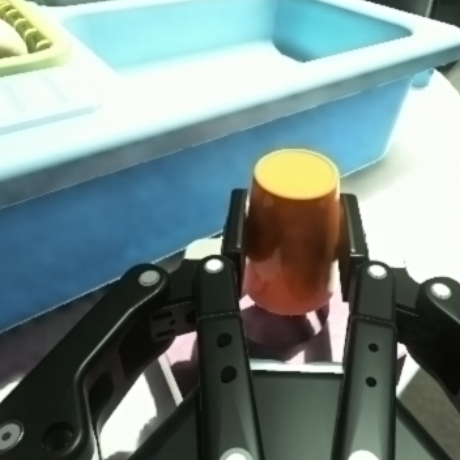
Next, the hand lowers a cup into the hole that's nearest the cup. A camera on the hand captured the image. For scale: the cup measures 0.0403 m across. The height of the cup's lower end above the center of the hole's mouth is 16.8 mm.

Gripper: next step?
Move the cup 3.8 mm to the left. Then push it straight in.
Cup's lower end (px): (289, 274)
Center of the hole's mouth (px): (279, 301)
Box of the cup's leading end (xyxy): [241, 240, 337, 315]
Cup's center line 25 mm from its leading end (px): (292, 230)
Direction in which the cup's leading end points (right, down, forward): [-0.04, 0.85, 0.53]
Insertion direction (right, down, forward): [-0.03, 0.86, 0.51]
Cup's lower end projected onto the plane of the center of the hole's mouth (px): (287, 302)
